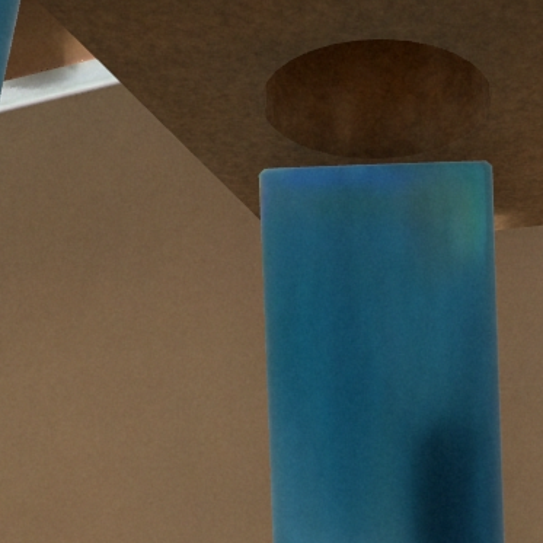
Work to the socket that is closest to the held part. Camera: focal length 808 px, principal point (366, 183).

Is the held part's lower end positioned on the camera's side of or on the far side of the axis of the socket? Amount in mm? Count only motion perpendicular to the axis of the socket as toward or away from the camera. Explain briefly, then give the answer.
Leading end at (374, 164), socket at (376, 106)
Gap along the axis ≈ 6.2 mm
Pushed straight in, it lands at (373, 104)
Its miss has a component of 1.8 px towards the camera
Scale that way ≈ 5.5 px/mm
Offset = 1.8 / 5.5 = 0.3 mm
So: 0.3 mm to the camera's side
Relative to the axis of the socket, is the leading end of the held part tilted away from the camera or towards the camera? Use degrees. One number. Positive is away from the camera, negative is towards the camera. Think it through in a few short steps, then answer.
If it were straight, the held part would be seen about 64° from end-on
It's seen about 90° from end-on
Its tail end leans 90 - 64 = 26° away from the camera, so its leading end points towards the camera
So: -26
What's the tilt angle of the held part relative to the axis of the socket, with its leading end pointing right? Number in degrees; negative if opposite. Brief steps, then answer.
Leading end at (374, 164)
30 mm back along its center line: (386, 497)
If it were straight, that would be at (381, 528)
The difference has a component of 5.9 px right
At about 12.19 px/mm, that's 5.9 / 12.19 = 0.5 mm
Its tail end leans asin(0.5 / 30) = 1° that way, so its leading end points left
So: -1
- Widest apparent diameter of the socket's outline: 231 px
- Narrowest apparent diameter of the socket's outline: 119 px
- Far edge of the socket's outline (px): (377, 158)
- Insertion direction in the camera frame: [-0.01, -0.90, 0.43]
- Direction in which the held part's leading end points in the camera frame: [-0.04, -1.00, -0.02]
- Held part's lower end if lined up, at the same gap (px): (377, 166)
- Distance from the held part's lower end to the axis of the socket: 0.4 mm
